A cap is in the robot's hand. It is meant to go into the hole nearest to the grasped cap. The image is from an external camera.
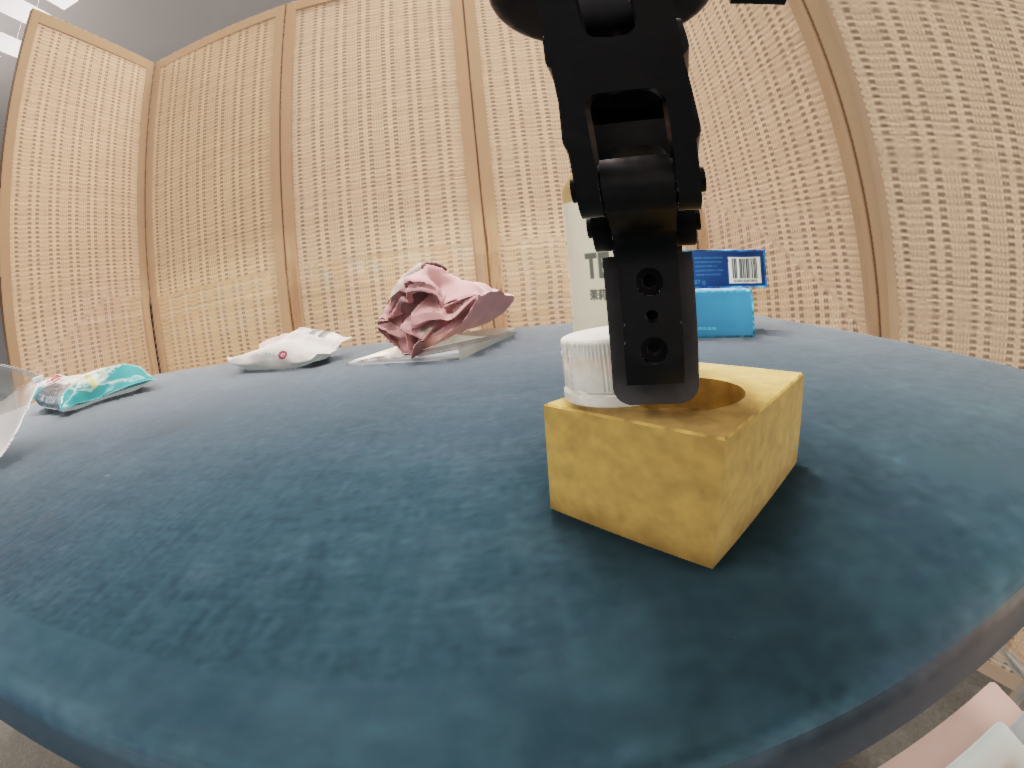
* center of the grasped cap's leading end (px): [625, 389]
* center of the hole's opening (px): [680, 391]
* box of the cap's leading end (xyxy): [565, 375, 686, 408]
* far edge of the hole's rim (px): [677, 377]
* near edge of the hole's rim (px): [685, 411]
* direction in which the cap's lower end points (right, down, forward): [0.15, 0.97, 0.20]
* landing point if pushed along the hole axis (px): [625, 394]

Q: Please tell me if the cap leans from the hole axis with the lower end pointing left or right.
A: right

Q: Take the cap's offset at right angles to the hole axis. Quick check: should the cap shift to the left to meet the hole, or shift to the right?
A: It should shift to the right.

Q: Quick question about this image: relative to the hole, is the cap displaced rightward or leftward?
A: It's displaced leftward.
